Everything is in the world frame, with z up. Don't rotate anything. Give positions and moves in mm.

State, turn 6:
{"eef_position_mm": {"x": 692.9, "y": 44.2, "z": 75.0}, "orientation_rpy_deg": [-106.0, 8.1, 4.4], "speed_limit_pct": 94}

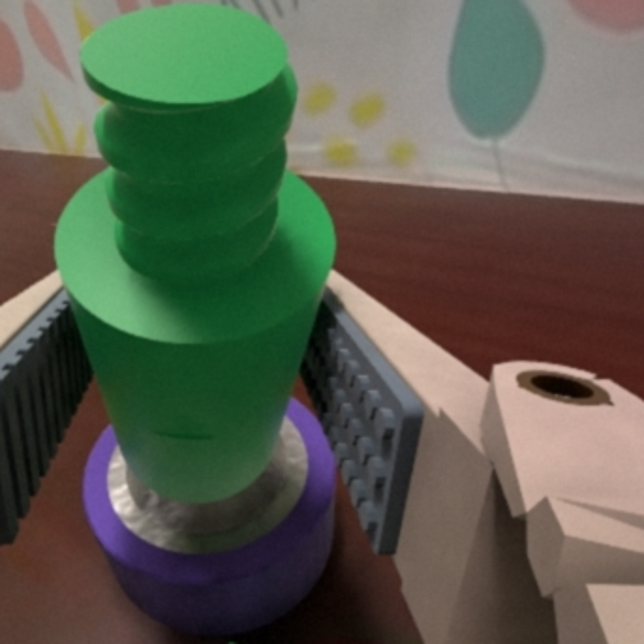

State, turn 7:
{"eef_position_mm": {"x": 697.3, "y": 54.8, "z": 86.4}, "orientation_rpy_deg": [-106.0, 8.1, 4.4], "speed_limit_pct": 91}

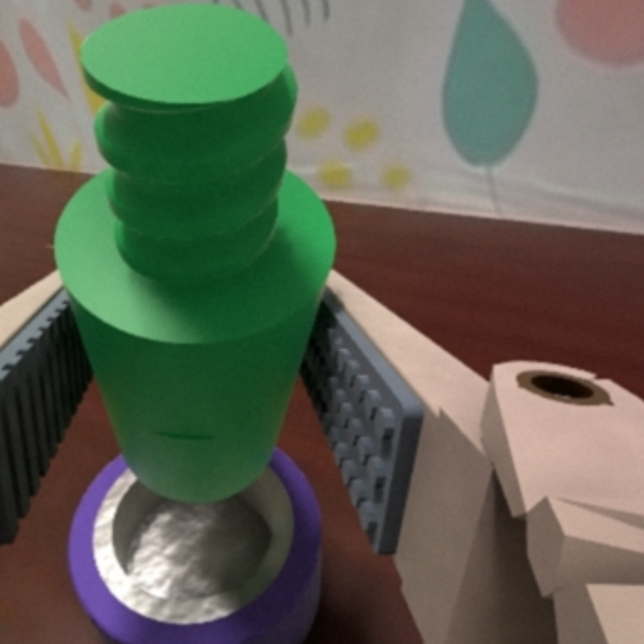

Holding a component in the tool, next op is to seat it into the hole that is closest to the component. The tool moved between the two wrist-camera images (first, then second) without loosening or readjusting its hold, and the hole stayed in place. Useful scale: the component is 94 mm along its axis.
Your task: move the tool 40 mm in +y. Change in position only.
{"x": 0.0, "y": 40.0, "z": 0.0}
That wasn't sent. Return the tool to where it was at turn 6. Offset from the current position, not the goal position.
{"x": -4.4, "y": -10.6, "z": -11.4}
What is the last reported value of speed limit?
91%
